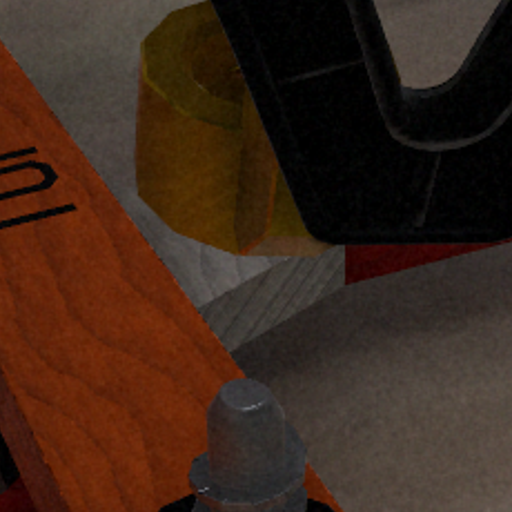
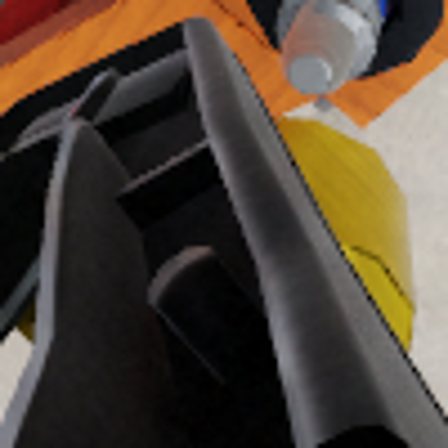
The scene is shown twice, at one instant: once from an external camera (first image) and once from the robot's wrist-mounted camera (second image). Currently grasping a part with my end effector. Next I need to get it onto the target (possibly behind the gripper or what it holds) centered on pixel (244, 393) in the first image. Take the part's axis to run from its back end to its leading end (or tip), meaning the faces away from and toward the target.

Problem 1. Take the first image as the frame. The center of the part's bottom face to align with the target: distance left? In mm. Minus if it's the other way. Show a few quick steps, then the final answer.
Leading end at [253, 180], target at [244, 393]
Gap along the axis ≈ 26.3 mm
Pushed straight on, it lands at [260, 399]
Its miss has a component of 16.4 px right
Scale that way ≈ 10.02 px/mm
Offset = 16.4 / 10.02 = 1.6 mm
=> 1.6

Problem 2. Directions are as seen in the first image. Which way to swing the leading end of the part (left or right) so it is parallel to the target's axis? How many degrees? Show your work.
Leading end at [253, 180]
10 mm back along its center line: [263, 95]
If it were straight, that would be at [250, 87]
The difference has a component of 12.3 px right
At about 11.36 px/mm, that's 12.3 / 11.36 = 1.1 mm
Its back end leans asin(1.1 / 10) = 6° that way, so its leading end points left
=> 6° right

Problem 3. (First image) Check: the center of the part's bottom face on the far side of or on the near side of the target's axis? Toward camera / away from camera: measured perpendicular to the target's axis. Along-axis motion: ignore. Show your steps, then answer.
The first image: leading end at [253, 180], target at [244, 393]
The second image: leading end at [277, 218], target at [309, 75]
Let g be the gap along the axis, d the offset away from the first image's camera, and s the offset to the right in the first image
s ≈ 1.6 mm
In the first image it looks 19.7 mm out along the axis: 0.77 g + 0.64 d = 19.7
In the second image it looks 12.6 mm out along the axis: 0.49 g - 0.65 d - 0.57 s = 12.6
Solving: g = 26.4 mm, d = -0.9 mm
=> near side

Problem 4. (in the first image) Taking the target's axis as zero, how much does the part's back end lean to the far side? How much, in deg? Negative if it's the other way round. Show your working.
If it were straight, the part would be seen about 58° from end-on
It's seen about 51° from end-on
Its back end leans 58 - 51 = 7° to the near side, so its leading end points to the far side
=> -7
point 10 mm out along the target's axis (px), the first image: [241, 314]
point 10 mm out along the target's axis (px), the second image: [292, 121]
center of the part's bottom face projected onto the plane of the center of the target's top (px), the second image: [326, 79]
